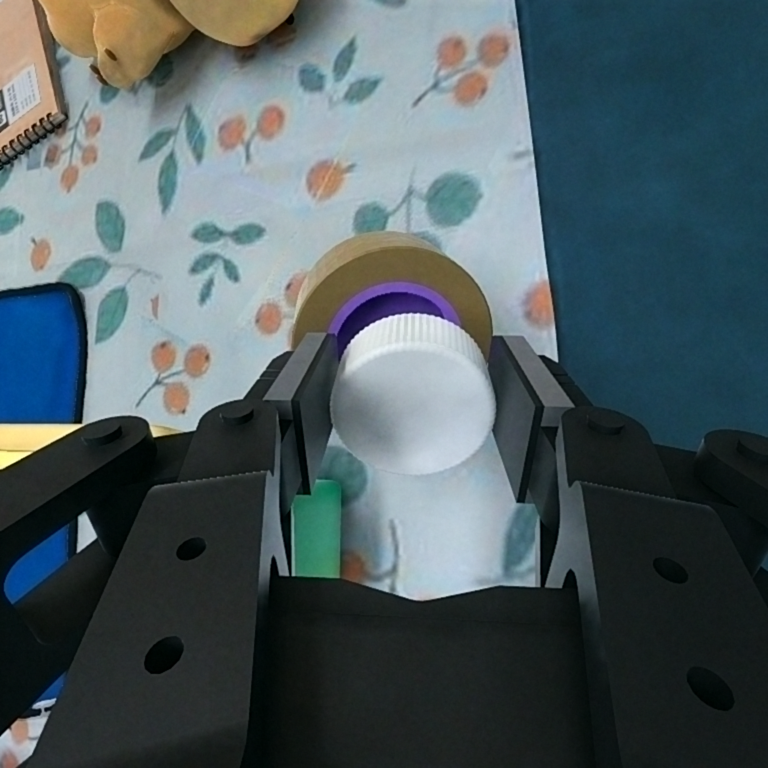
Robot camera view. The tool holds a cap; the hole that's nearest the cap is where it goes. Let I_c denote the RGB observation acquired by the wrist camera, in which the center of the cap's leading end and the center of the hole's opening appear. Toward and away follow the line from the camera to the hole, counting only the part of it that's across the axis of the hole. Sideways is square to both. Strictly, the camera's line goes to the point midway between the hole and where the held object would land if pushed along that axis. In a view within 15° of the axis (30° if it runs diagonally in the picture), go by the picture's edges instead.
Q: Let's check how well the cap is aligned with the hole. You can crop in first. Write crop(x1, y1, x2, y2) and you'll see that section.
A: crop(290, 210, 540, 460)
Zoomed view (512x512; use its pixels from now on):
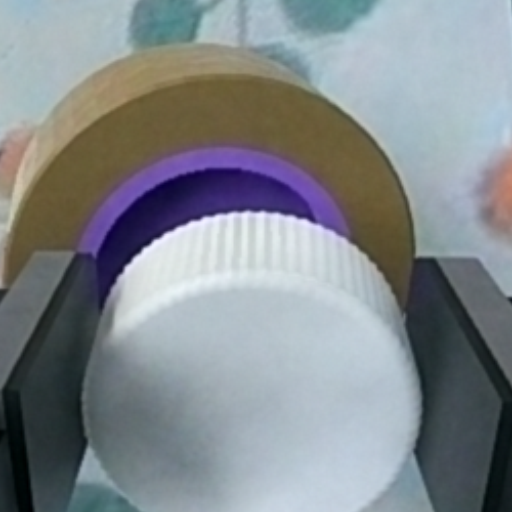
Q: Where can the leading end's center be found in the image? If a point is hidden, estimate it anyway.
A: [249, 352]
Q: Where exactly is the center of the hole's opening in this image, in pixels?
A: [215, 290]
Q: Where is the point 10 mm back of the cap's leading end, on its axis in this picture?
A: [249, 395]
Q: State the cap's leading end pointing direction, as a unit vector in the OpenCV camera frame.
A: [0.06, -0.54, 0.84]
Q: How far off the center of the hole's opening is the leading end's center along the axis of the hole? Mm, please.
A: 27.9 mm
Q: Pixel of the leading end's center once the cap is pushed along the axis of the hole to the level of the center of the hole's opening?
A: [215, 269]
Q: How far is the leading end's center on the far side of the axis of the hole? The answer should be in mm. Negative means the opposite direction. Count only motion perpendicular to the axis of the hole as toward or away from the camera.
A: -3.5
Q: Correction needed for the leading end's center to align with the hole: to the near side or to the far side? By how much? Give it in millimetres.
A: 3.5 mm to the far side
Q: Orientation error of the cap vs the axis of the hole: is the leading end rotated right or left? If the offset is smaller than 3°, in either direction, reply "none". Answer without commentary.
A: right
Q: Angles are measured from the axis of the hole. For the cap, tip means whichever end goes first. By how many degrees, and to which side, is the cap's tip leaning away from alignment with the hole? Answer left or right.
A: 12 degrees, right
